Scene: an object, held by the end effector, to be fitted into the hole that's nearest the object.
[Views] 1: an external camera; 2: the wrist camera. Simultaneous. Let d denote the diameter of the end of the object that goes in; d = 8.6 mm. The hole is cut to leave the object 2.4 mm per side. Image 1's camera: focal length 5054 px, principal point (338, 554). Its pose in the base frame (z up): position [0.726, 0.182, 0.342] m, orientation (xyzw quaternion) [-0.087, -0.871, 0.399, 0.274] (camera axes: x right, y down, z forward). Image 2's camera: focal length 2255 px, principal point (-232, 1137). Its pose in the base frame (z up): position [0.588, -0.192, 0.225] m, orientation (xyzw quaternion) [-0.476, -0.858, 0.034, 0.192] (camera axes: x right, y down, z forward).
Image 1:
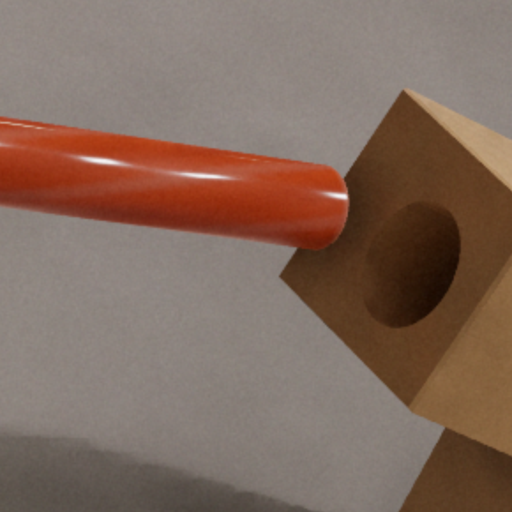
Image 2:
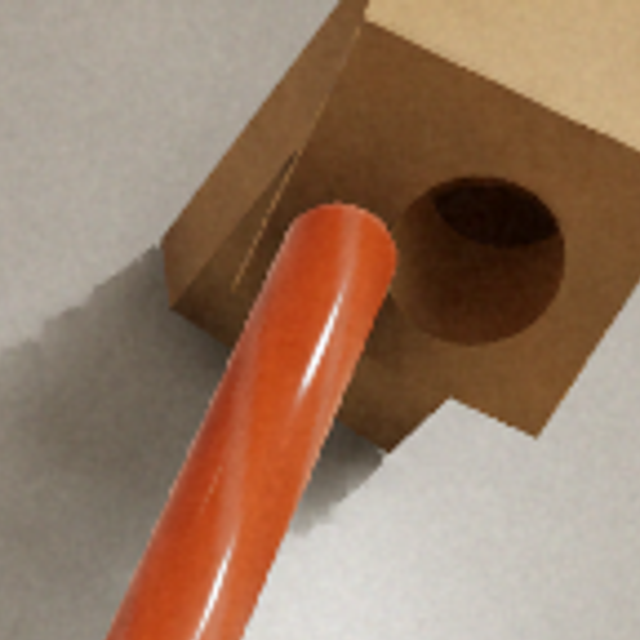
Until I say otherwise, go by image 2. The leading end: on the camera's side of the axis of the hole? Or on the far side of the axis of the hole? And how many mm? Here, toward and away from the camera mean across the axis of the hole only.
0 mm

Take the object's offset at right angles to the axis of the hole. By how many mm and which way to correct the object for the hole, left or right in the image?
10 mm right

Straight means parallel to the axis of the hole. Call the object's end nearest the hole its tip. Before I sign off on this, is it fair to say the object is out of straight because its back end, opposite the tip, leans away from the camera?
Yes
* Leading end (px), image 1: (323, 207)
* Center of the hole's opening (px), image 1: (410, 264)
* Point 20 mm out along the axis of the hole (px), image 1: (271, 199)
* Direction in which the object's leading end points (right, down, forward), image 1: [0.78, 0.07, 0.63]
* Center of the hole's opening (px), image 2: (473, 262)
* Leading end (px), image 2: (341, 249)
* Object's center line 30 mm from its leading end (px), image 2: (219, 532)
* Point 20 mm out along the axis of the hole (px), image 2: (423, 393)
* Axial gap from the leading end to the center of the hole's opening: 5 mm
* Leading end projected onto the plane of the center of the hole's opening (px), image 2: (356, 217)
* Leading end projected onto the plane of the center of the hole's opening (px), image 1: (359, 224)

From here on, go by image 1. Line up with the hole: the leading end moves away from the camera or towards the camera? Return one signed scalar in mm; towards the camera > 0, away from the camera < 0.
9
